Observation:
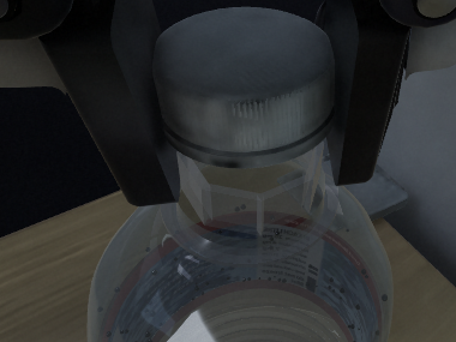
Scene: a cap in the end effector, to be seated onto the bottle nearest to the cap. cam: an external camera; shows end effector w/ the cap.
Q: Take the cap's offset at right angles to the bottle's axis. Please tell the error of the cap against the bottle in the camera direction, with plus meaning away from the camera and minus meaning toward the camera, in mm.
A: +5.4 mm
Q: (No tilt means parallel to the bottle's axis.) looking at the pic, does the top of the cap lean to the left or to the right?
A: left
